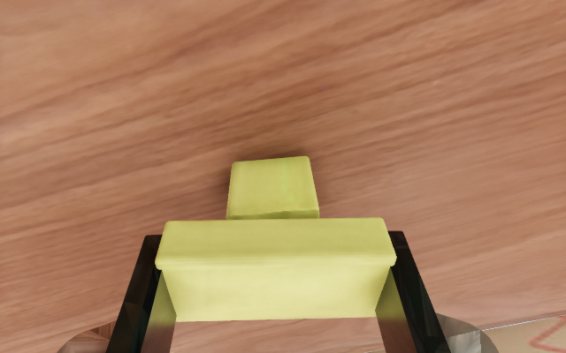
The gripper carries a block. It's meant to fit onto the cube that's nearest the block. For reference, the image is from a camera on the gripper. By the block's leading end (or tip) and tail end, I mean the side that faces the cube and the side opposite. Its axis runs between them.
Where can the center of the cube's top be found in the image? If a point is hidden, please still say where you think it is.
[275, 245]

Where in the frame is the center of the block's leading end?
[275, 250]

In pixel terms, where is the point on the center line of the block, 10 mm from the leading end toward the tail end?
[276, 278]

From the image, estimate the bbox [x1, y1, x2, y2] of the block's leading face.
[165, 215, 383, 280]

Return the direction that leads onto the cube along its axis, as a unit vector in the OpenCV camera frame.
[-0.04, -0.59, 0.81]

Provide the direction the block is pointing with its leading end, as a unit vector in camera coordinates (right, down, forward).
[-0.03, -0.64, 0.77]

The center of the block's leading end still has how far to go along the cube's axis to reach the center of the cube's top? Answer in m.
0.0066 m

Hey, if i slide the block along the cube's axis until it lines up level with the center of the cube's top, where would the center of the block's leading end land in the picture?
[275, 234]

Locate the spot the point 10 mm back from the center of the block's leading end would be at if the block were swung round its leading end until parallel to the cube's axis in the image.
[276, 277]

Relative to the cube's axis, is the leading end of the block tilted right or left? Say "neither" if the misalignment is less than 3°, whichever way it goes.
neither

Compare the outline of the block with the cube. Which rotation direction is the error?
Clockwise

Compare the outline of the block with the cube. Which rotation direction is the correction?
Counterclockwise

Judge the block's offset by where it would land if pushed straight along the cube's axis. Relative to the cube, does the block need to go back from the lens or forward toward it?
Back from the lens, 5.0 mm.

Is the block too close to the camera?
Yes.

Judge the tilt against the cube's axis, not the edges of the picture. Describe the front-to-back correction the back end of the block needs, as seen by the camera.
Leaning toward the camera
